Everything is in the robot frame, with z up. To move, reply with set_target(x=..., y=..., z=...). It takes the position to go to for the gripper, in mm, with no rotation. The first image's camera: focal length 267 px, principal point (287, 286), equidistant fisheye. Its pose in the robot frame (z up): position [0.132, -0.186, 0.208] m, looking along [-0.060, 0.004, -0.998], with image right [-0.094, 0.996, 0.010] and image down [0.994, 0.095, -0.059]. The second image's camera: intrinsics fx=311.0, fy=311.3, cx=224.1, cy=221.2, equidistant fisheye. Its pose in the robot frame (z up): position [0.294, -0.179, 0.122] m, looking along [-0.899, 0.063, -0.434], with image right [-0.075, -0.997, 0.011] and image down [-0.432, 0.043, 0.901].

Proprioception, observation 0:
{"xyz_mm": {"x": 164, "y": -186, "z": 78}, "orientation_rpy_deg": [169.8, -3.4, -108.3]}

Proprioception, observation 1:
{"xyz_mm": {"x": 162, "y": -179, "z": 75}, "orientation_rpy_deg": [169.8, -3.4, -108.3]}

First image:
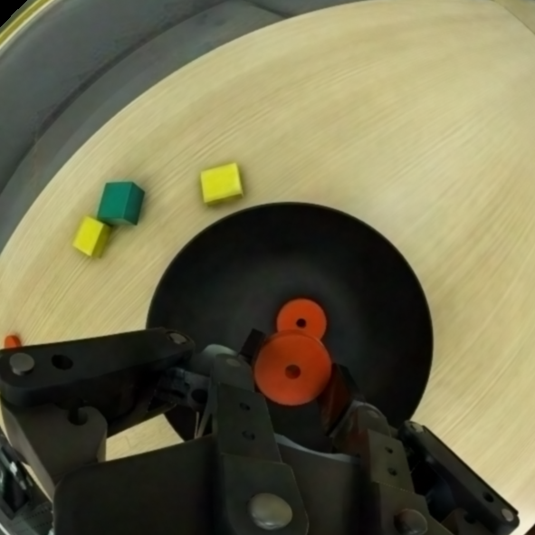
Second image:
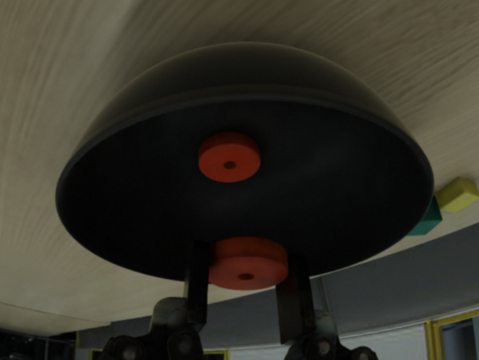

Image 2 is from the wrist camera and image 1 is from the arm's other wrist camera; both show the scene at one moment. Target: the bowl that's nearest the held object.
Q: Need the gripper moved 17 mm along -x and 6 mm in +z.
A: set_target(x=145, y=-179, z=81)

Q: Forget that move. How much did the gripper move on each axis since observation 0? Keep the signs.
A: {"x": -2, "y": 7, "z": -3}
